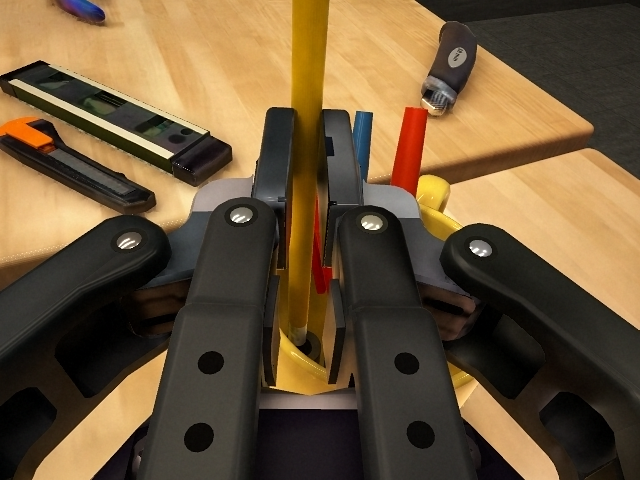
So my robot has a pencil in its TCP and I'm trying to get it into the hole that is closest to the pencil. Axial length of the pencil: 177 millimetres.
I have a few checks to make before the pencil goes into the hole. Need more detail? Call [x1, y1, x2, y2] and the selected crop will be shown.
[250, 270, 350, 370]
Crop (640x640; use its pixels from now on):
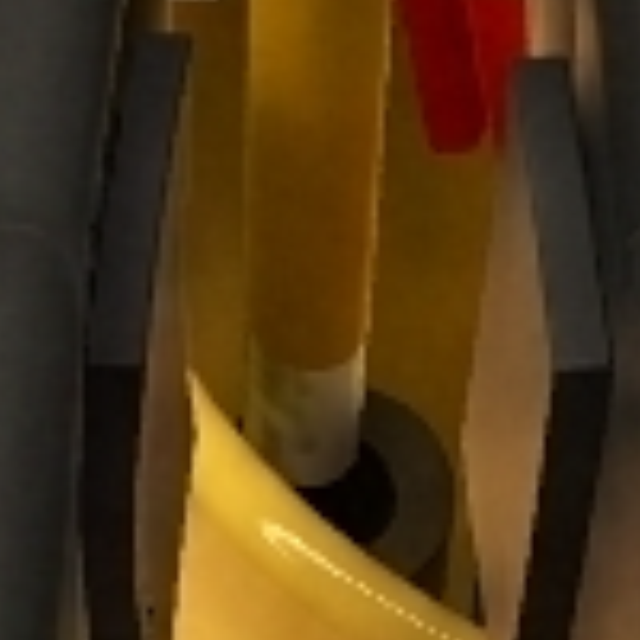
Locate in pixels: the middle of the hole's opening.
(331, 488)
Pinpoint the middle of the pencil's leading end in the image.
(300, 437)
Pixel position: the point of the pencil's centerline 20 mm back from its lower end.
(307, 265)
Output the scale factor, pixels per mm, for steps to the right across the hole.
15.3
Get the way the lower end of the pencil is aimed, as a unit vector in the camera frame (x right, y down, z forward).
[-0.06, 0.68, 0.73]
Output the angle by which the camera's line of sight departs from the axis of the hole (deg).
30
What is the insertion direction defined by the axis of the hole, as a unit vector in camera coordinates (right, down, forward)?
[-0.07, 0.69, 0.72]
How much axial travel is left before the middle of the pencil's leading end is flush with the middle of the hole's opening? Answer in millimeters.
0.9 mm
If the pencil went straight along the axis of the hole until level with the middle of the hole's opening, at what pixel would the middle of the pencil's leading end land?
(299, 445)
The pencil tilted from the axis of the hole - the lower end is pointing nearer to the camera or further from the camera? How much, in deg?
1 degree further
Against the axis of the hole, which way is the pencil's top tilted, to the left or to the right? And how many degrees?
1 degree left
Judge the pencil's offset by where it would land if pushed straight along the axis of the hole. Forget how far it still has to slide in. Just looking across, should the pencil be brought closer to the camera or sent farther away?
closer
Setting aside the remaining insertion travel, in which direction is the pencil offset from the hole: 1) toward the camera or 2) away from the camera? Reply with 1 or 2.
2
